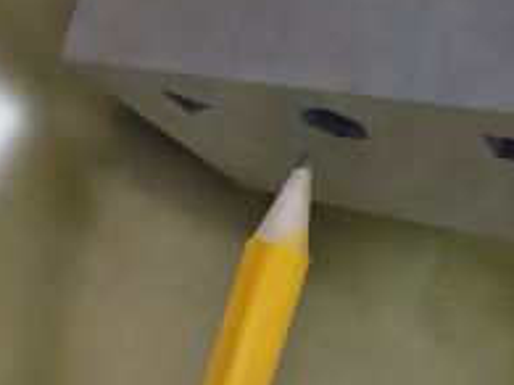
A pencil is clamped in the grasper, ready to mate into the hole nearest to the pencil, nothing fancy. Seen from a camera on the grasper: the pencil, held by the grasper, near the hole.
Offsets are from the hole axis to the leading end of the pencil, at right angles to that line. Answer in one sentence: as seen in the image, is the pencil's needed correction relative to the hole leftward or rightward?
Its needed correction is rightward.
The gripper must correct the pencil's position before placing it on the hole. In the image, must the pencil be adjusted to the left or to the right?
To the right
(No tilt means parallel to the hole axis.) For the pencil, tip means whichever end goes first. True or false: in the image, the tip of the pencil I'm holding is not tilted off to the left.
False
